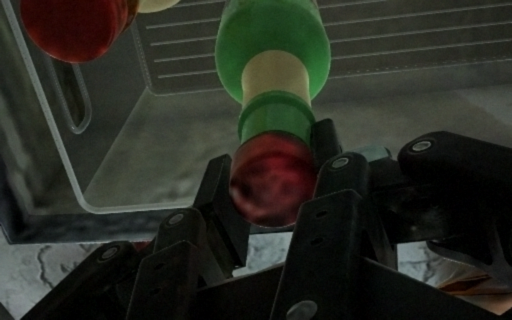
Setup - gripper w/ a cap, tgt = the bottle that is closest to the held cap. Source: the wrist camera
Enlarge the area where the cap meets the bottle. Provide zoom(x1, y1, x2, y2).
zoom(200, 110, 330, 240)
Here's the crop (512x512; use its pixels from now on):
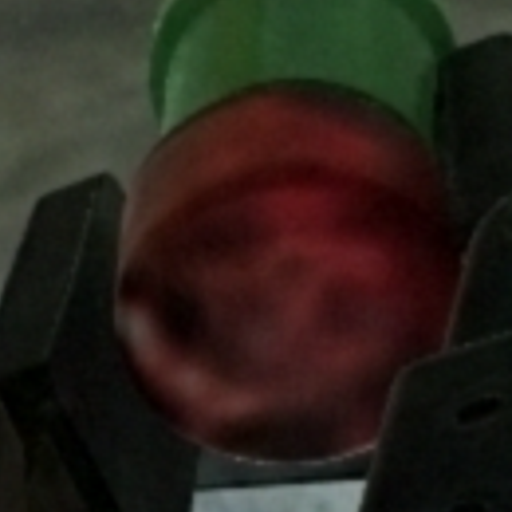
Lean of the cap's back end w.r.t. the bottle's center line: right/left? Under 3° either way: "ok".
Right
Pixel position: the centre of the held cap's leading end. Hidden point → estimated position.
[287, 233]
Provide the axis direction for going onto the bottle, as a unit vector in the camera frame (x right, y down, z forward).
[0.06, -0.53, 0.85]
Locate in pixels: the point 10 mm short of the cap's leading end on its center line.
[294, 306]
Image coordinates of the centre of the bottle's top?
[300, 205]
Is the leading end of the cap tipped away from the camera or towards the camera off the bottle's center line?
Away
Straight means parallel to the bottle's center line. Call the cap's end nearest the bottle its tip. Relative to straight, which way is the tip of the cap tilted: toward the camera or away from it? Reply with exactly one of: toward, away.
away
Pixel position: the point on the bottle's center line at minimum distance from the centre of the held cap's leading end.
[300, 213]
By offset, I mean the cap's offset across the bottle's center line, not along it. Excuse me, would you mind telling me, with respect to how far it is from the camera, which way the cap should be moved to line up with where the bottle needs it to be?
Nearer the camera
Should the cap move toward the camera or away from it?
toward
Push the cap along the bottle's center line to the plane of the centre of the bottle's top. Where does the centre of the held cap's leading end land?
[287, 225]
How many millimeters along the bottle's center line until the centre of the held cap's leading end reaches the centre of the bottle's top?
1 mm
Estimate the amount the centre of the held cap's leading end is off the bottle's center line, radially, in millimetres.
2 mm
